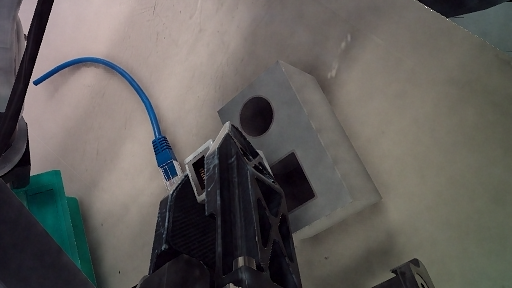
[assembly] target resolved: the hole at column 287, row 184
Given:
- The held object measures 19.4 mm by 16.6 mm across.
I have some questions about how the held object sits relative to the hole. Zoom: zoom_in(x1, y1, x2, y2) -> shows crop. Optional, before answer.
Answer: zoom_in(150, 60, 350, 260)
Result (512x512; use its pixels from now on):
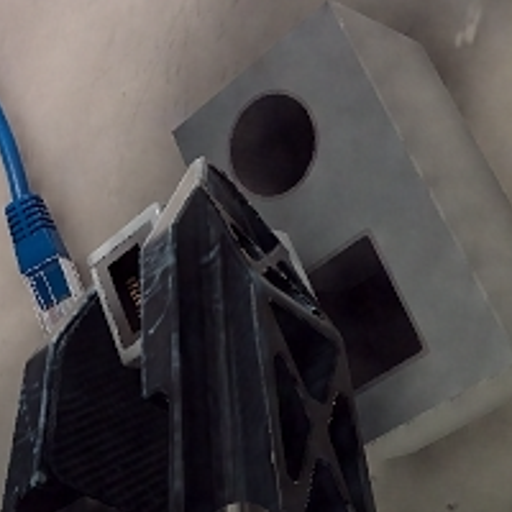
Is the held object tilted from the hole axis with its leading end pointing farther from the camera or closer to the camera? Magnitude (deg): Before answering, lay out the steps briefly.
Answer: If it were straight, the held object would be seen about 36° from end-on
It's seen about 36° from end-on
Its rear end leans 36 - 36 = 0°
Final answer: 0°
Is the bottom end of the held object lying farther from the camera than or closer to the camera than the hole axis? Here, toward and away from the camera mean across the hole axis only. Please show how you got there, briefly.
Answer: Leading end at [274, 302], hole at [351, 317]
Gap along the axis ≈ 4.2 mm
Pushed straight in, it lands at [287, 302]
Its miss has a component of 64.1 px farther from the camera
Scale that way ≈ 4.77 px/mm
Offset = 64.1 / 4.77 = 13.4 mm
Final answer: farther
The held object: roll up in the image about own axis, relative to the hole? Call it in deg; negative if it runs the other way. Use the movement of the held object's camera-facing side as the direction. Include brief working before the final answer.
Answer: Across its leading end, its midline runs from [254, 256] to [295, 350]
Matched to the hole, that would run from [255, 255] to [294, 351]
So it's rolled about 2° up in the image
Final answer: 2
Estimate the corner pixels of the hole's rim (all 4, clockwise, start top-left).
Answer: [286, 288], [367, 233], [424, 349], [336, 401]
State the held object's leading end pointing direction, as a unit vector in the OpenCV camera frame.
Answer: [0.58, 0.15, 0.80]
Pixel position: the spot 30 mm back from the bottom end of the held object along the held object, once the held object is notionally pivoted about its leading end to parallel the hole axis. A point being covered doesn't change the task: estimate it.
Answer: [159, 299]
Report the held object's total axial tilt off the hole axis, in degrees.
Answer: 4°
